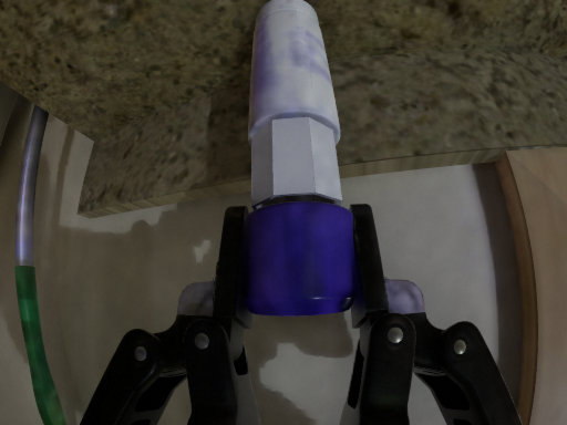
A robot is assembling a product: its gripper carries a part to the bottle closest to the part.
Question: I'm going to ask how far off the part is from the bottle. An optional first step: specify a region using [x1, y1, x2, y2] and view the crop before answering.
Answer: [170, 140, 390, 360]
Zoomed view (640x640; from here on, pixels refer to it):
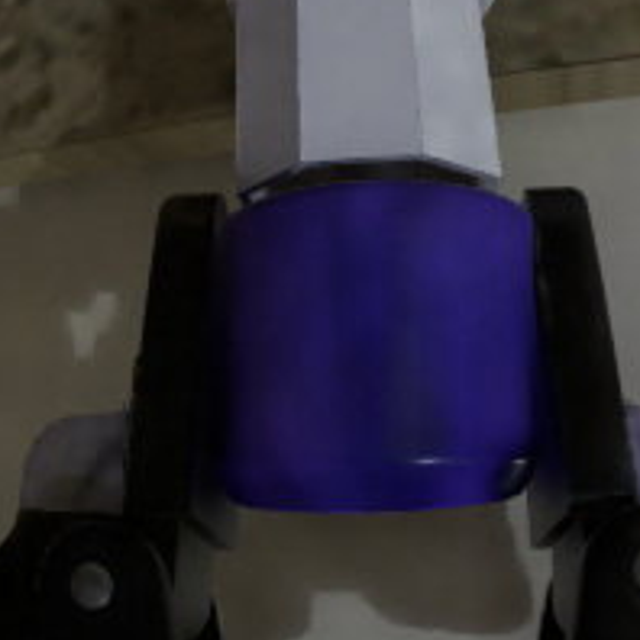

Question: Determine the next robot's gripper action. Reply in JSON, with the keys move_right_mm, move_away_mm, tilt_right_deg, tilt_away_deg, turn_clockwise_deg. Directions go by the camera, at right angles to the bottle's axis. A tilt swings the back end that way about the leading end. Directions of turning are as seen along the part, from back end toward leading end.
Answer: {"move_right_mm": -0.3, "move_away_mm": 0.2, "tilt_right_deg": 1, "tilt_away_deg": -1, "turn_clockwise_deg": 0}

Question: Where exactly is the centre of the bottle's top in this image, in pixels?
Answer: (372, 202)

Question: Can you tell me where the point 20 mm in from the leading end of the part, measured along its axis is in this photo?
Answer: (381, 401)

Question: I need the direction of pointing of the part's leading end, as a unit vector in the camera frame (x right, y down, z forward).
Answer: [-0.02, -0.96, 0.29]

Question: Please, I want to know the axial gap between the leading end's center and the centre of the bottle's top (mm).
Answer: 3.0

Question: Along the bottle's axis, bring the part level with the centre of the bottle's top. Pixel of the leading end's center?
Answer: (374, 201)
